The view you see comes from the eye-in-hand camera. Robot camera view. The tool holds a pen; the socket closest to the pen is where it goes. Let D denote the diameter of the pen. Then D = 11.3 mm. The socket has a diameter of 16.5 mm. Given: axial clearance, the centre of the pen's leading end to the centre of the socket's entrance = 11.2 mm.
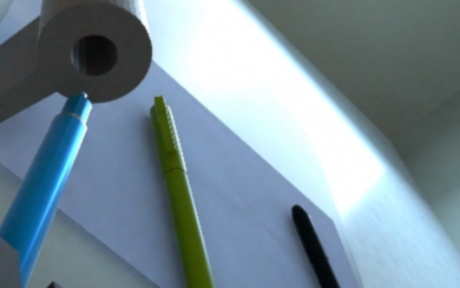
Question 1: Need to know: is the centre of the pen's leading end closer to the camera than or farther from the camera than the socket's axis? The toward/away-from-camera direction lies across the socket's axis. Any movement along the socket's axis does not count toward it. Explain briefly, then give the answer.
Leading end at (84, 94), socket at (94, 55)
Gap along the axis ≈ 11.2 mm
Pushed straight in, it lands at (83, 77)
Its miss has a component of 21.7 px farther from the camera
Scale that way ≈ 2.45 px/mm
Offset = 21.7 / 2.45 = 8.9 mm
Answer: farther
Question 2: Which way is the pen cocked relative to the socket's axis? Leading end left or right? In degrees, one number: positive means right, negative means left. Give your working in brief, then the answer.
Leading end at (84, 94)
50 mm back along its center line: (47, 176)
If it were straight, that would be at (84, 193)
The difference has a component of 36.6 px left
At about 3.65 px/mm, that's 36.6 / 3.65 = 10.0 mm
Its back end leans asin(10.0 / 50) = 12° that way, so its leading end points right
Answer: 12
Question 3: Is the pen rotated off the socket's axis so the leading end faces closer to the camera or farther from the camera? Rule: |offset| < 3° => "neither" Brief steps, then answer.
Leading end at (84, 94)
50 mm back along its center line: (47, 176)
If it were straight, that would be at (84, 193)
The difference has a component of 14.6 px closer to the camera
At about 2.81 px/mm, that's 14.6 / 2.81 = 5.2 mm
Its back end leans asin(5.2 / 50) = 6° that way, so its leading end points farther from the camera
Answer: farther
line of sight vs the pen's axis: 29°
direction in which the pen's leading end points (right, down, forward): [0.19, -0.42, 0.89]
